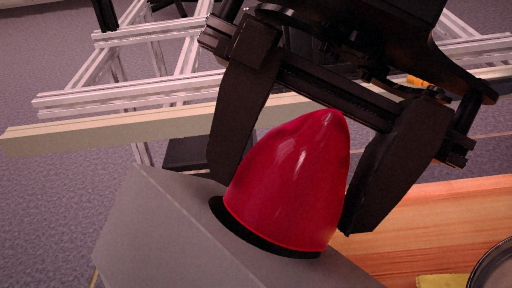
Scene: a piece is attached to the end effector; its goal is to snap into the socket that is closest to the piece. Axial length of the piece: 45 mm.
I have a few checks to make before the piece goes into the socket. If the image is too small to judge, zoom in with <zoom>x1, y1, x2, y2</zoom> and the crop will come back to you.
<zoom>170, 68, 390, 288</zoom>
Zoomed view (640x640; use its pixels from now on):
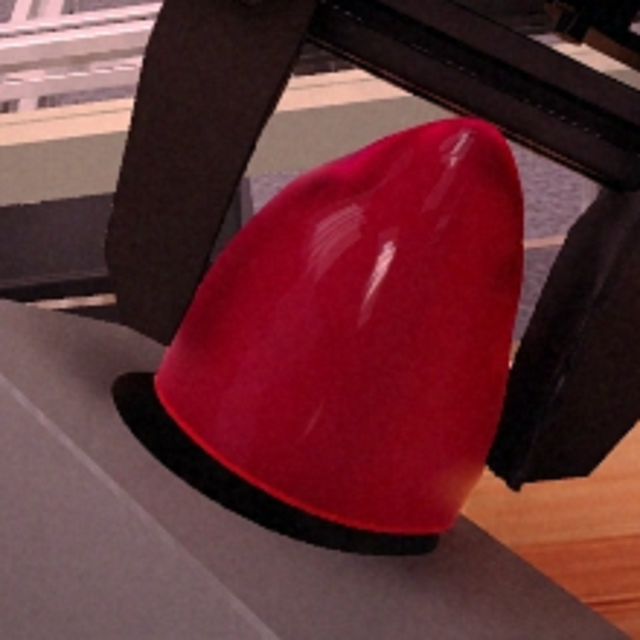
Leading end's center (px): x=300, y=448
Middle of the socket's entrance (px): x=271, y=462
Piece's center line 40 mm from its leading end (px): x=447, y=153
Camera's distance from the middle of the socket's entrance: 15.6 cm
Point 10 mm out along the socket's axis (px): x=307, y=388
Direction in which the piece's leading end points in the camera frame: [-0.43, 0.89, 0.13]
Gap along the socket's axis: 2 mm
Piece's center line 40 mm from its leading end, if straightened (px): x=444, y=151
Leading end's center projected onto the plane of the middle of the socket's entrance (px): x=292, y=463

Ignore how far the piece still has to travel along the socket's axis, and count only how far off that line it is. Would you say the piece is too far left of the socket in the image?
No

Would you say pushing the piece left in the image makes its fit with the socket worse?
No

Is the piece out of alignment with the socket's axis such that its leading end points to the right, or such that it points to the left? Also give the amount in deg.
0 degrees

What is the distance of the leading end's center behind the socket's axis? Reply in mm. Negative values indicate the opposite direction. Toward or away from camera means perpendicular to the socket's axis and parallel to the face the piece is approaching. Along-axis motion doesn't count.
4
